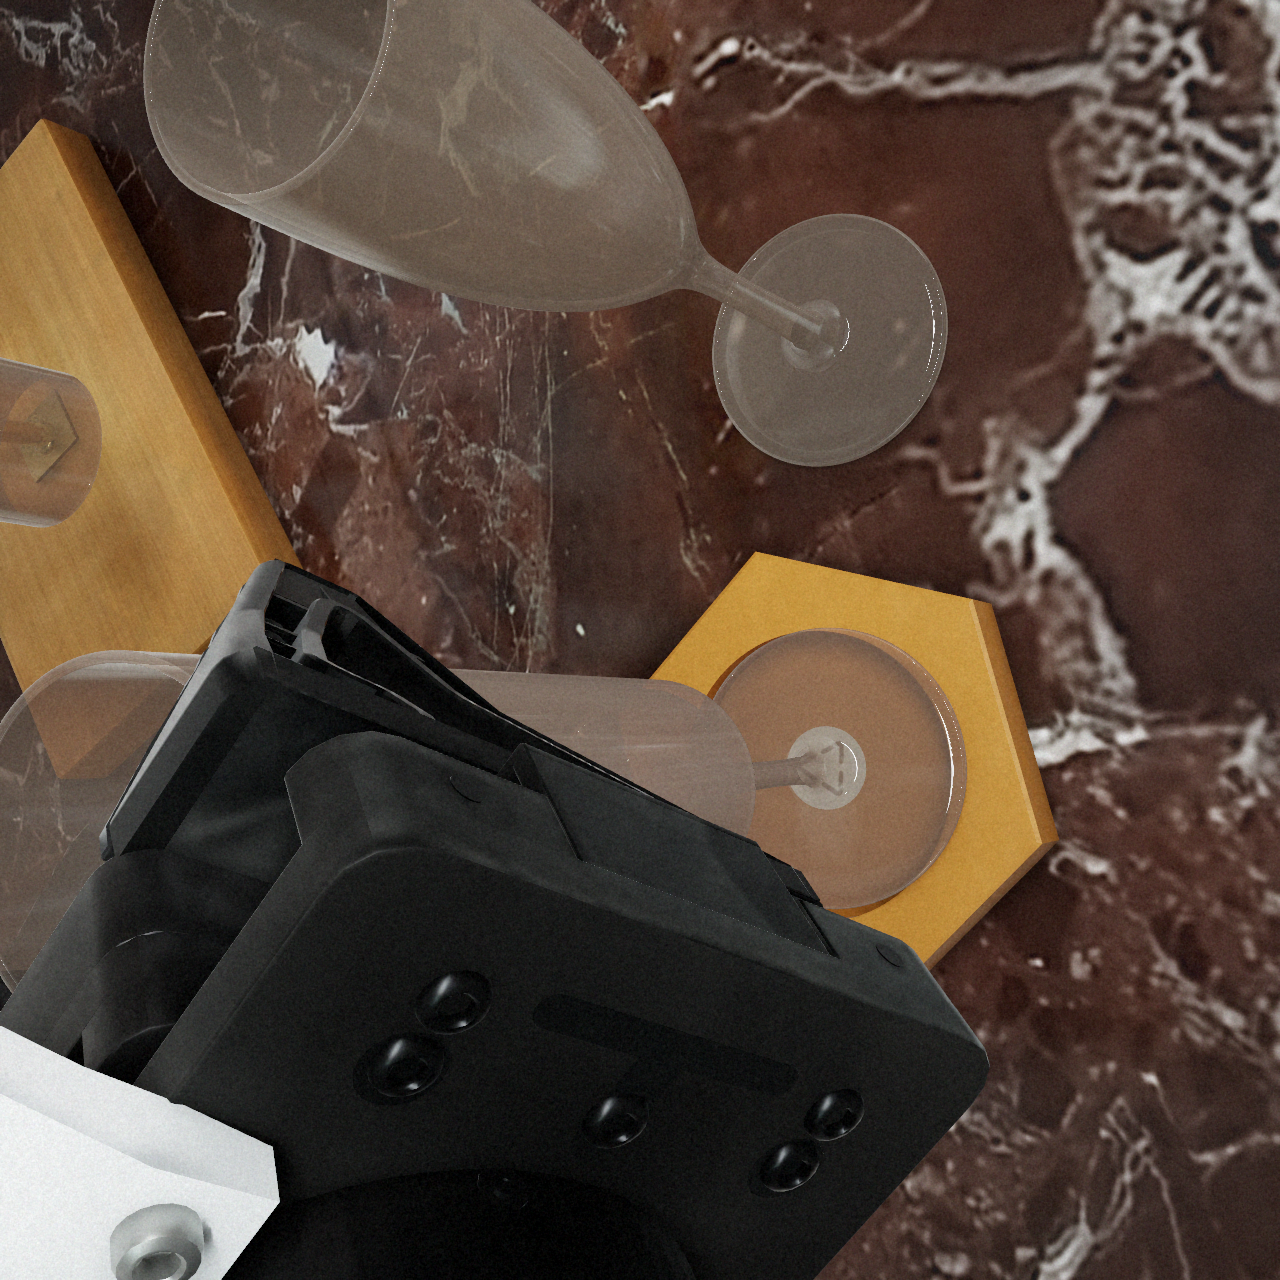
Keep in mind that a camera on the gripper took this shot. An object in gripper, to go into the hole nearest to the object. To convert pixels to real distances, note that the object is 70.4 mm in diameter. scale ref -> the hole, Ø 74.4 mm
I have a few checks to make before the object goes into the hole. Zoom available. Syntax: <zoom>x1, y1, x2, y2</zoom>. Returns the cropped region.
<zoom>440, 250, 1170, 980</zoom>
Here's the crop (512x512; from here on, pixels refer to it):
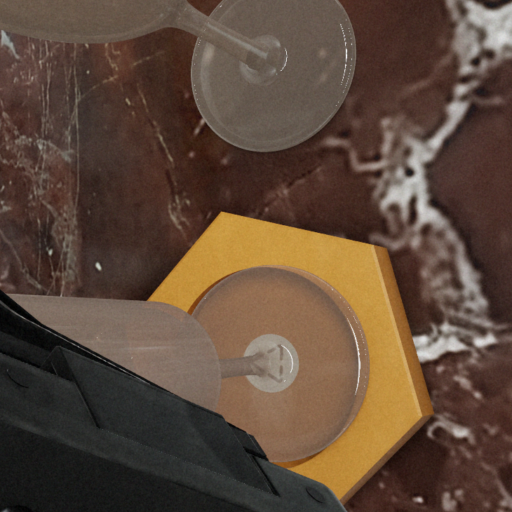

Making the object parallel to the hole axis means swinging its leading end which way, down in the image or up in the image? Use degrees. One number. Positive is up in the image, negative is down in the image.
-1

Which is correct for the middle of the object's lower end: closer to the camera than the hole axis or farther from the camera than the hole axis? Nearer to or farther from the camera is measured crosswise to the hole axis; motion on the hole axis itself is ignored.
Closer

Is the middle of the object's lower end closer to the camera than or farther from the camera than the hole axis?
Closer

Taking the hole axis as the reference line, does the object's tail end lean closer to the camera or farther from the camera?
Closer

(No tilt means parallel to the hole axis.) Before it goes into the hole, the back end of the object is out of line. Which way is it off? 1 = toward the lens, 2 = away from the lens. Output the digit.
1
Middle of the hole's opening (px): [261, 368]
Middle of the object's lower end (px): [272, 363]
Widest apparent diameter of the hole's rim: 204 px
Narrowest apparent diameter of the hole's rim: 185 px
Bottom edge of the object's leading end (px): [278, 461]
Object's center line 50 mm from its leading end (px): [222, 368]
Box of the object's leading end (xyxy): [182, 265, 369, 461]
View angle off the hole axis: 24 deg
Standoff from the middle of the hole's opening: 0.0055 m
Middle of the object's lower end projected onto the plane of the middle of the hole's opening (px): [278, 362]
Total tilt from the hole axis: 6 deg
